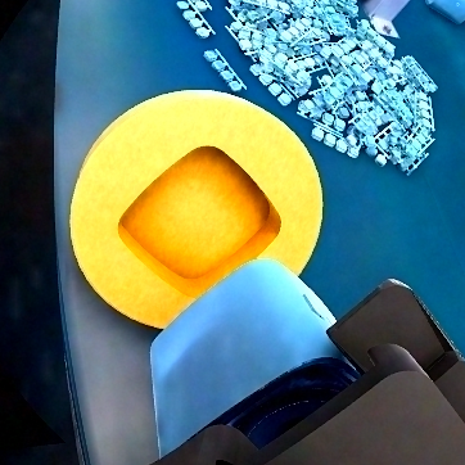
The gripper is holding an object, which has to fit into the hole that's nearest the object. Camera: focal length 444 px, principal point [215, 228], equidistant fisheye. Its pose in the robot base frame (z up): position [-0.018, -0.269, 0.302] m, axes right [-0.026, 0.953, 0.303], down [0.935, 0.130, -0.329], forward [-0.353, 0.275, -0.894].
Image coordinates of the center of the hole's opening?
[202, 227]
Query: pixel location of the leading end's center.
[250, 345]
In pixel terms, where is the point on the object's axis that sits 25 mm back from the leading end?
[264, 382]
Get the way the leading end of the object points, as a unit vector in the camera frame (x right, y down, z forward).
[-0.17, -0.39, 0.90]
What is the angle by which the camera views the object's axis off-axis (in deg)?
41
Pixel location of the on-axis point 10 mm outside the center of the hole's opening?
[205, 235]
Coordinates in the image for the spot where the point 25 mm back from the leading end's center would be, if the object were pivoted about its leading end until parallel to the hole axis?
[266, 384]
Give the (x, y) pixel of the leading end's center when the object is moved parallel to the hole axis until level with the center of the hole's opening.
[217, 266]
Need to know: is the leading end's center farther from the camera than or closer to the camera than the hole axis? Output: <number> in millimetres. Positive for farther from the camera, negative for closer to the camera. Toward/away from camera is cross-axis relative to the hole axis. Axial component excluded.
27.5
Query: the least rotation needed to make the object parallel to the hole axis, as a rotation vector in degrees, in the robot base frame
[-1, 1, 1]
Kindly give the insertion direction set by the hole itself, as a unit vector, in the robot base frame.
[-0.70, 0.00, -0.72]
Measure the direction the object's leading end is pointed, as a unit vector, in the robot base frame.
[-0.68, 0.03, -0.73]
